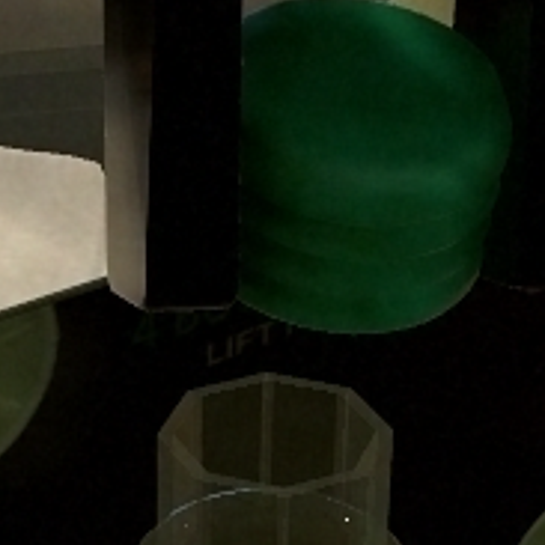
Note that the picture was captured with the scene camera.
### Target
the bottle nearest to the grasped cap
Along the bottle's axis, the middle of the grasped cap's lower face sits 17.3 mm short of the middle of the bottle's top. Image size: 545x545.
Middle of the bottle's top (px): (275, 432)
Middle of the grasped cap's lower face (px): (332, 238)
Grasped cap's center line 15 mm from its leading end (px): (359, 96)
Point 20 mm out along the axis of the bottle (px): (281, 229)
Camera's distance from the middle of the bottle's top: 22.5 cm
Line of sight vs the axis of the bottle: 58.1 deg
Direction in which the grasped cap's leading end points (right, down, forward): [-0.17, 0.71, 0.69]
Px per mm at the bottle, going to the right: 11.4
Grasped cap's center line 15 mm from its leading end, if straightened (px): (338, 76)
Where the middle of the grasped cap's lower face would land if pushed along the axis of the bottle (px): (325, 411)

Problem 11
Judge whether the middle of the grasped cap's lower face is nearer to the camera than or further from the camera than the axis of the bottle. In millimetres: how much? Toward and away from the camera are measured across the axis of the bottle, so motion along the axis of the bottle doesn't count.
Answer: Further, 3.8 mm

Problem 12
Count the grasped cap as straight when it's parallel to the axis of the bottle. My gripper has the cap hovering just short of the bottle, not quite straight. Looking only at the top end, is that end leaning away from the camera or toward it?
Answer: Toward the camera.
